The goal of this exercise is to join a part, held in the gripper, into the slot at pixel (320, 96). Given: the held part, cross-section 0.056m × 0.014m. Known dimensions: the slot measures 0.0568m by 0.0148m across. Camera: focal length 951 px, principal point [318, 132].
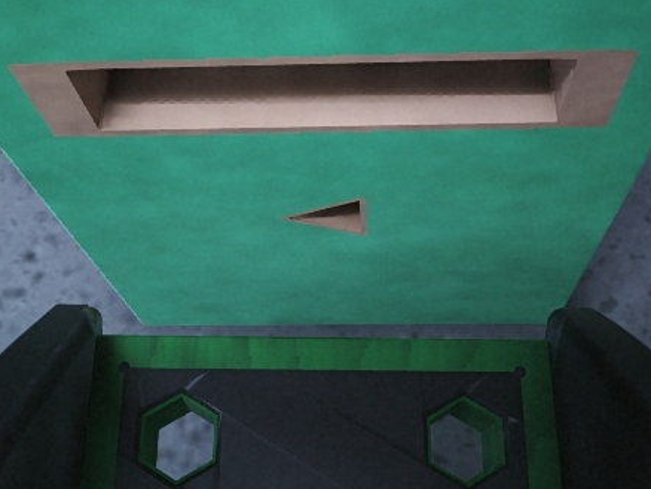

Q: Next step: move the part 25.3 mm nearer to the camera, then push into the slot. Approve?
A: Not yet. Swing the part's rear end 3 degrees nearer to the camera, pivoting on its leading end. Roll it 5 degrees anticlockwise, as seen from its rear end. Then make that move, and slide it straight in.
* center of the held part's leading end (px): [321, 348]
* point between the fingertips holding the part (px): [320, 360]
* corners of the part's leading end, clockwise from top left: [94, 334], [550, 339], [525, 360], [114, 356]
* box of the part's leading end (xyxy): [94, 334, 550, 360]
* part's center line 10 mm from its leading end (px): [321, 428]
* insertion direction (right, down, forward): [0.01, -0.89, 0.46]
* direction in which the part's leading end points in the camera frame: [0.01, -0.91, 0.41]
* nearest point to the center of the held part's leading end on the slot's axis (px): [318, 286]
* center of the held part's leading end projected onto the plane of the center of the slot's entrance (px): [323, 185]
